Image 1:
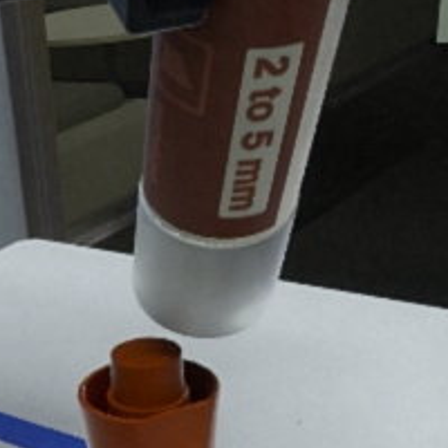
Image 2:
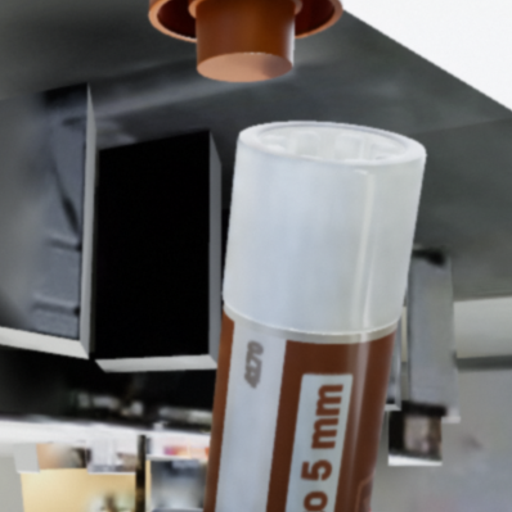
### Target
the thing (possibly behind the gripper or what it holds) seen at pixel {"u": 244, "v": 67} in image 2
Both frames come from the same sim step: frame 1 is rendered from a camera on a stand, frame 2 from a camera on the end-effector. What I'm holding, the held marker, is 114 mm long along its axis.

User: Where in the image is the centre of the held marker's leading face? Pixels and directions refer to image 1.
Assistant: [202, 284]
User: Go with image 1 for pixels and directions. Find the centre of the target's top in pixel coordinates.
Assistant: [145, 351]
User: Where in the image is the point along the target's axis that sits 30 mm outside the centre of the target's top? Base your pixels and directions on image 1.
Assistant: [133, 114]
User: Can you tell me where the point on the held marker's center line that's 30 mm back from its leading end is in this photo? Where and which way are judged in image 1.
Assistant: [235, 88]
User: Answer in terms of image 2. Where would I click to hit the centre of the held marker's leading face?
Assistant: [331, 141]
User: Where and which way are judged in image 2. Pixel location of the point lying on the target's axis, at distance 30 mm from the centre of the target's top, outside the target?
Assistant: [242, 376]
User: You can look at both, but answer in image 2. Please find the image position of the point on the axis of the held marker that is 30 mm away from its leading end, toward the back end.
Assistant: [295, 427]
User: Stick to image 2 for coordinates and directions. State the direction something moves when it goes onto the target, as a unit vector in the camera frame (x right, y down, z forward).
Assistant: [0.01, -1.00, 0.04]
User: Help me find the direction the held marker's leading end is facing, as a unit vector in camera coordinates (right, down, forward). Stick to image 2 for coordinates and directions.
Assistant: [0.04, -0.90, -0.43]
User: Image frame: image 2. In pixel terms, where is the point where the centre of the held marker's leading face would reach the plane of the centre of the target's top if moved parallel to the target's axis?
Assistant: [331, 65]
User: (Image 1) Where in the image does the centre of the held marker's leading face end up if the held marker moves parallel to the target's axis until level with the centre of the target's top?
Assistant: [203, 336]
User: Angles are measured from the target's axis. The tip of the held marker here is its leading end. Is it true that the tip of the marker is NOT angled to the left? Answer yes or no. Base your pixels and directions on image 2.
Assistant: yes
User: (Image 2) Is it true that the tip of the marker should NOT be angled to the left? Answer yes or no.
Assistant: no
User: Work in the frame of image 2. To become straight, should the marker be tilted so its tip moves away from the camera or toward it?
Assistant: It should be tilted so its tip moves away from the camera.
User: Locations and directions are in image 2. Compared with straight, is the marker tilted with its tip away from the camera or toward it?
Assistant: It's tilted with its tip toward the camera.
